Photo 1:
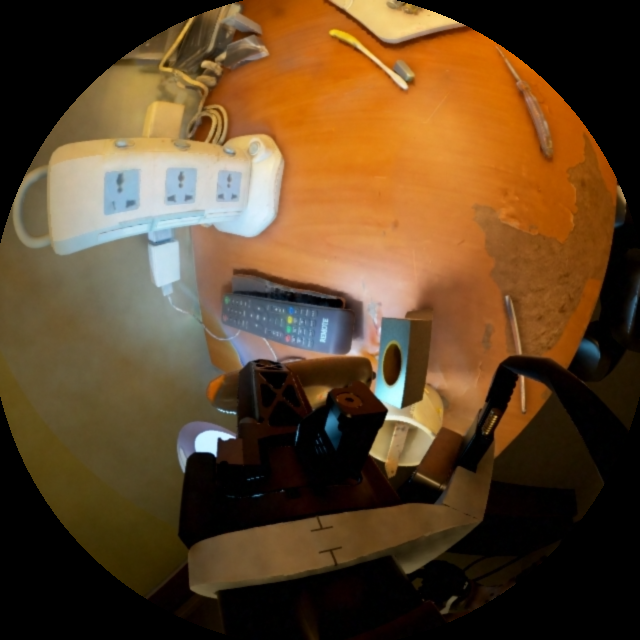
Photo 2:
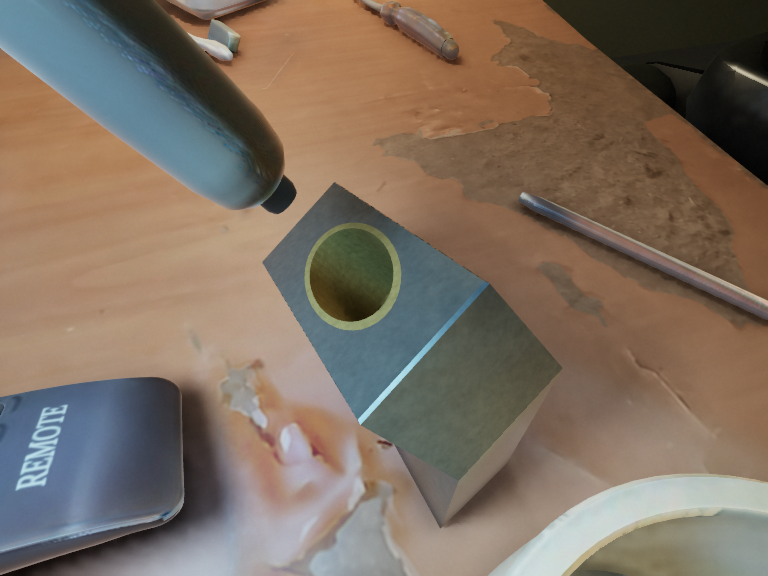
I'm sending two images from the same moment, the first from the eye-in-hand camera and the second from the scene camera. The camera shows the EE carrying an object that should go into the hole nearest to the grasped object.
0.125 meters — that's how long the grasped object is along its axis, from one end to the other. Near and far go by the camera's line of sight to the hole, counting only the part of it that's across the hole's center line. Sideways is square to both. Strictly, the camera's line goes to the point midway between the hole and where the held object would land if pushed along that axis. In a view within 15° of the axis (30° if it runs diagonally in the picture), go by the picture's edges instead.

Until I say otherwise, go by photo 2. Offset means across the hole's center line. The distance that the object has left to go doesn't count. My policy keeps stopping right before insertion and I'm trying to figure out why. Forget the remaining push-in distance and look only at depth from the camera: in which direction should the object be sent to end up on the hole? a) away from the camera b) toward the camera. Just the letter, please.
a
